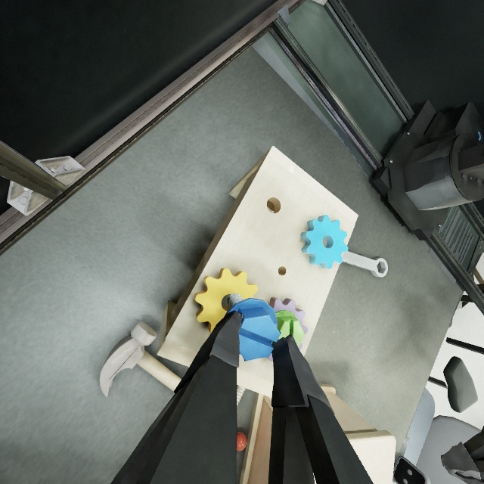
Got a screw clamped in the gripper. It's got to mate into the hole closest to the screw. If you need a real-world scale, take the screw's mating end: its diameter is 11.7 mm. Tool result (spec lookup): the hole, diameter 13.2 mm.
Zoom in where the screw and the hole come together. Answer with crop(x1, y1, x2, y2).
crop(180, 270, 280, 370)
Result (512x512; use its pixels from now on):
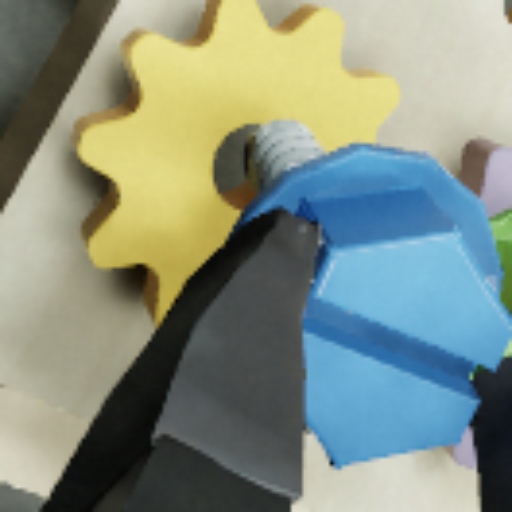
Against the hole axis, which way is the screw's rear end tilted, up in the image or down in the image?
down
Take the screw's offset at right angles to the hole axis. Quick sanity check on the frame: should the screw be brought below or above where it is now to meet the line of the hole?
Below
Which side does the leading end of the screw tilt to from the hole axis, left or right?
right
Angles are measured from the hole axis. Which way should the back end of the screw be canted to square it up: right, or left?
It should be canted right.
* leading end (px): (276, 153)
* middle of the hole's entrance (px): (253, 166)
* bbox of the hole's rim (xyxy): [212, 123, 294, 210]
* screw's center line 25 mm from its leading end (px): (317, 220)
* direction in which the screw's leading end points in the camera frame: [-0.26, -0.08, 0.96]
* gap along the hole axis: 1.6 mm
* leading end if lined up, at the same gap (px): (256, 169)
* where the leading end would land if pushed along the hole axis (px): (273, 151)
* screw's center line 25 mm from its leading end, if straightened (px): (335, 192)
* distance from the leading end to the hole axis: 3.9 mm
